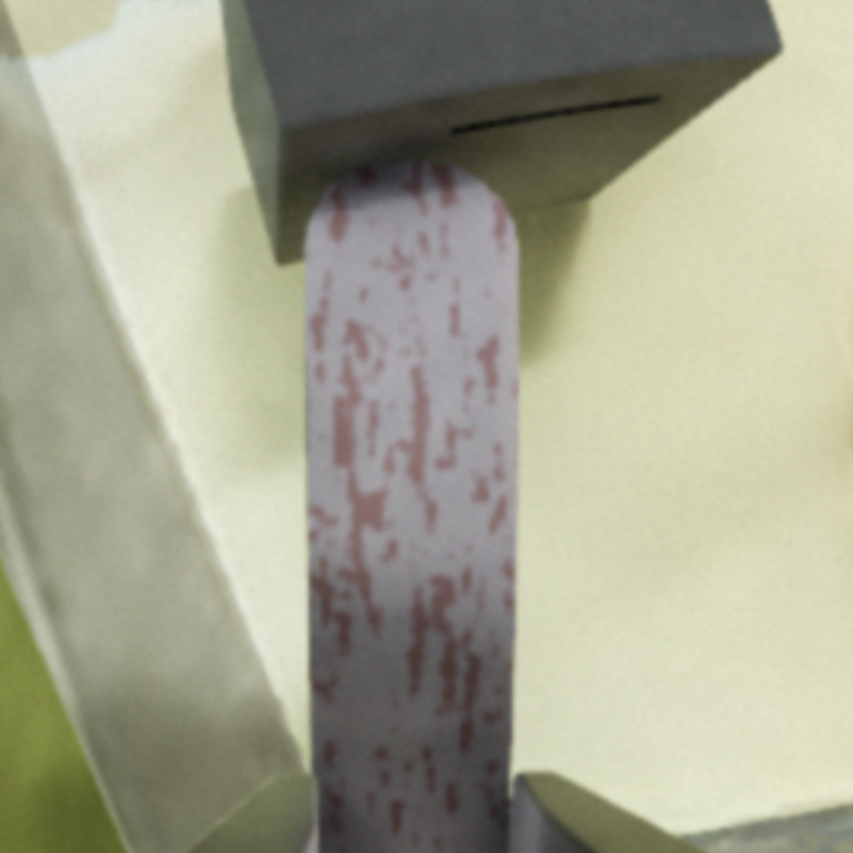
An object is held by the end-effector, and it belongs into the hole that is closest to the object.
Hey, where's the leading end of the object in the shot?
(412, 161)
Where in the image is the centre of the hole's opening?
(558, 113)
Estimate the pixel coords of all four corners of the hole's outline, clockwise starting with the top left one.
(452, 128), (665, 95), (657, 102), (448, 135)
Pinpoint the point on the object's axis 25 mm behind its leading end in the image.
(413, 421)
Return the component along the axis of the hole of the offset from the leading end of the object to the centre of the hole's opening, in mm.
1.2
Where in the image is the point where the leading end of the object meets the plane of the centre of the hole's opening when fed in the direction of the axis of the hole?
(408, 150)
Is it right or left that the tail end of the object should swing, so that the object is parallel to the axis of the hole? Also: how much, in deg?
14° right
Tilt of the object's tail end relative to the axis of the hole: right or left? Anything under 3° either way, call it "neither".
Left
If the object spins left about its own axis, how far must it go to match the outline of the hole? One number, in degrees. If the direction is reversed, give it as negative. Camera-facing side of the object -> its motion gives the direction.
2
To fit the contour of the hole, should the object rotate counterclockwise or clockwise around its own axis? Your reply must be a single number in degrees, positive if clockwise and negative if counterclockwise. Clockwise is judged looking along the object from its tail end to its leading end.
-2
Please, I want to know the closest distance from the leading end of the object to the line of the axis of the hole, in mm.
14.3
